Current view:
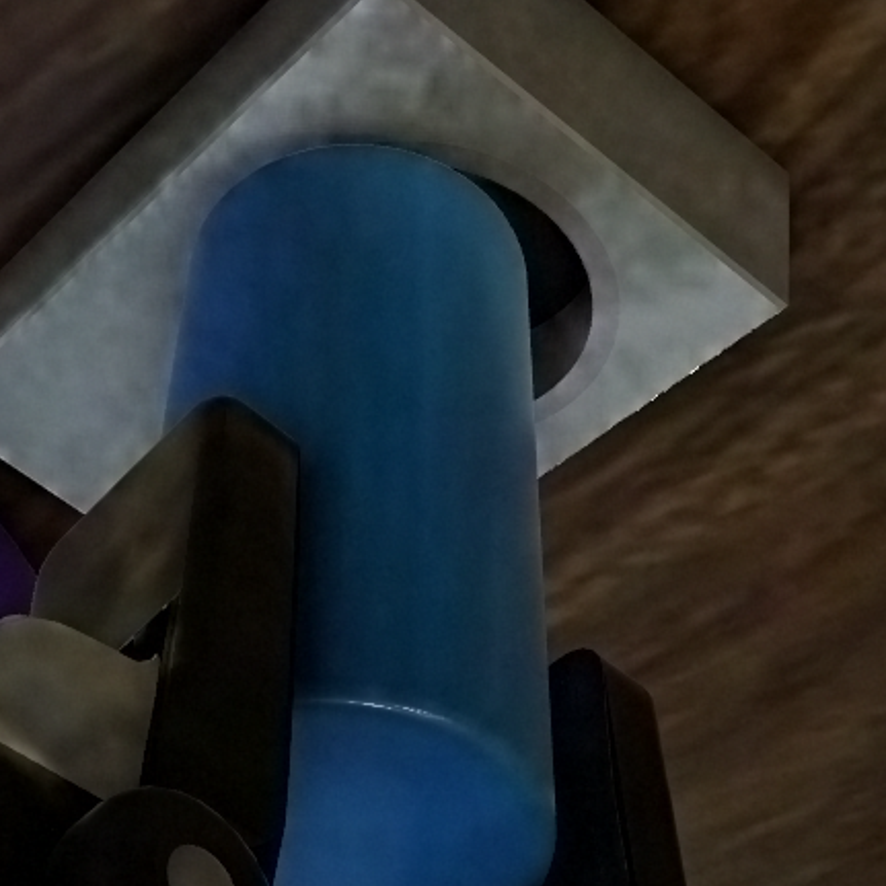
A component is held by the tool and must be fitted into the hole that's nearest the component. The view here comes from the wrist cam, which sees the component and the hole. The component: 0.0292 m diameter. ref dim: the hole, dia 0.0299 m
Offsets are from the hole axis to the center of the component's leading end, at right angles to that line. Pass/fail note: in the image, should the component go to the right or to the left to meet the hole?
To the right
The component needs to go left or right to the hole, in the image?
Right
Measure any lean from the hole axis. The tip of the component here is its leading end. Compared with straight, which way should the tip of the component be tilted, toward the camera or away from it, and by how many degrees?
Toward the camera, 4°
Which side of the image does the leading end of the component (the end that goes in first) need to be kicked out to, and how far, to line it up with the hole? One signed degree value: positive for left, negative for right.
-7°
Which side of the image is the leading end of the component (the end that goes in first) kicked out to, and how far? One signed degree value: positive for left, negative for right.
7°
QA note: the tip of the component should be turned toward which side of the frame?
Right
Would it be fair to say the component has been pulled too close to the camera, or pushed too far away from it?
pulled
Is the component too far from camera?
No
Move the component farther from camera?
Yes
